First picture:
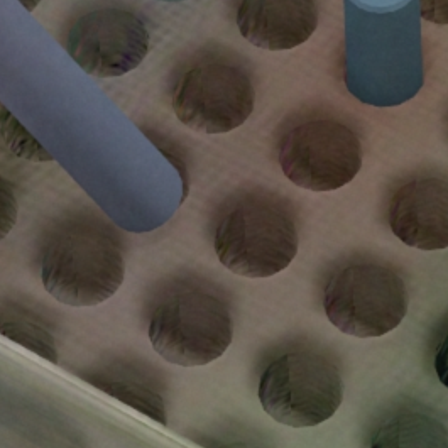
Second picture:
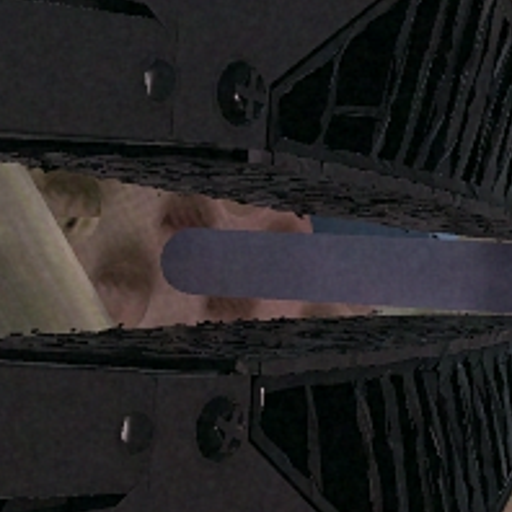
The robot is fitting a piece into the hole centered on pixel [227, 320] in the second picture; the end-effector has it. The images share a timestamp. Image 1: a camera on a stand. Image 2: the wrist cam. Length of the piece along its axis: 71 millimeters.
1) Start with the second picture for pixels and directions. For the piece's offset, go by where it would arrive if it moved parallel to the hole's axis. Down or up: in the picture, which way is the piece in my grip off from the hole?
up

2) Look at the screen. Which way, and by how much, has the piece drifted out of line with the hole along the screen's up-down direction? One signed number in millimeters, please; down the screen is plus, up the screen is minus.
-7.5 mm

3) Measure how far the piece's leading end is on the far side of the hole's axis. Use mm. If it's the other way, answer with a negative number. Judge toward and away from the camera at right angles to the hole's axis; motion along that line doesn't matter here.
-9.9

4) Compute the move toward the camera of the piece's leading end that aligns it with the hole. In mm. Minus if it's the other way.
-9.9

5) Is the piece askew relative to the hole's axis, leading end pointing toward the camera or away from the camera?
away

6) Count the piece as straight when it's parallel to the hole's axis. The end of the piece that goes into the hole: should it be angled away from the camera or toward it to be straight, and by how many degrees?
Toward the camera, 20°

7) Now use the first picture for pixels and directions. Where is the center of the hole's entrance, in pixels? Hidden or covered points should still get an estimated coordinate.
(256, 241)

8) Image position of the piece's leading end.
(144, 195)

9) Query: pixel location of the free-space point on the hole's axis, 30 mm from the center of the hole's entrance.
(245, 87)

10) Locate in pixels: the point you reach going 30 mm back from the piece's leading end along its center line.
(33, 76)

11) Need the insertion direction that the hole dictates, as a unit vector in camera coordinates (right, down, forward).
[0.04, 0.52, 0.85]

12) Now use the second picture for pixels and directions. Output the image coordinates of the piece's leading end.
(194, 261)

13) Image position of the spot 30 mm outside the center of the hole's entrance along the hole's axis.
(432, 333)

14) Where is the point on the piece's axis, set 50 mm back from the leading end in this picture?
(454, 274)

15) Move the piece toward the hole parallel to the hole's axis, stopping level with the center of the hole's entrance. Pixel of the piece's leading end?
(176, 260)

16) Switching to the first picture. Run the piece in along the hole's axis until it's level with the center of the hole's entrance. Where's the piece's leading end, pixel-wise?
(145, 208)

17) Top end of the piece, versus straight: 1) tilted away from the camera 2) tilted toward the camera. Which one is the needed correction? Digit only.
1

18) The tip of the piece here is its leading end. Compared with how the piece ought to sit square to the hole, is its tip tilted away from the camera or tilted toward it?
Away from the camera
